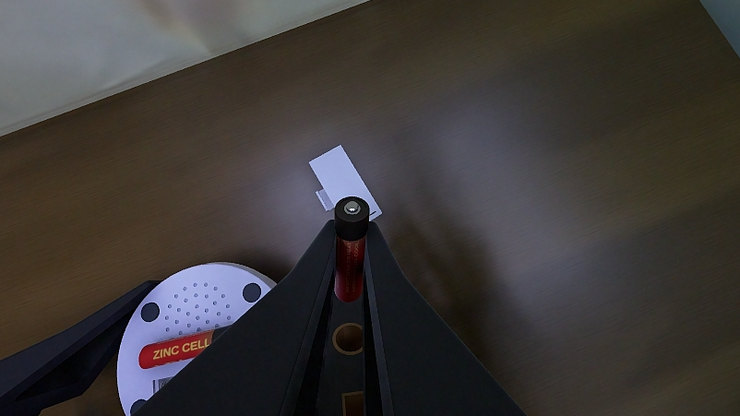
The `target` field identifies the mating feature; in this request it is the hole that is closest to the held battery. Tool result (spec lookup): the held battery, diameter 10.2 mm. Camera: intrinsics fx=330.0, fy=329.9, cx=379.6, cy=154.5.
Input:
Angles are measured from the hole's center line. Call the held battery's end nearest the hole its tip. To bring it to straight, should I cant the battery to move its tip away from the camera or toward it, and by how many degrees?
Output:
Tip toward the camera, 15°
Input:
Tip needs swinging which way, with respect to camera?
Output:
Toward the camera.
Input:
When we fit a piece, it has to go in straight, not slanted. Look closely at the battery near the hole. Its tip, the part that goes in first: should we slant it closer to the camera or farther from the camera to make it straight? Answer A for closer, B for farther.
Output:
A
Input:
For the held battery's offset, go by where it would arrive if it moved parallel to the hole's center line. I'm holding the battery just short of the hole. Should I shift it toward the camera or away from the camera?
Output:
I should shift it away from the camera.
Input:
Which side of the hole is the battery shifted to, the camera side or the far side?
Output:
The camera side, 3 mm.
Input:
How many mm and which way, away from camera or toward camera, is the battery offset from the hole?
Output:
3 mm toward the camera.
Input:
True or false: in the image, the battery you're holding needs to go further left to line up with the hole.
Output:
False
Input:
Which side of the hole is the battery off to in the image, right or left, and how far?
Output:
Left, 2 mm
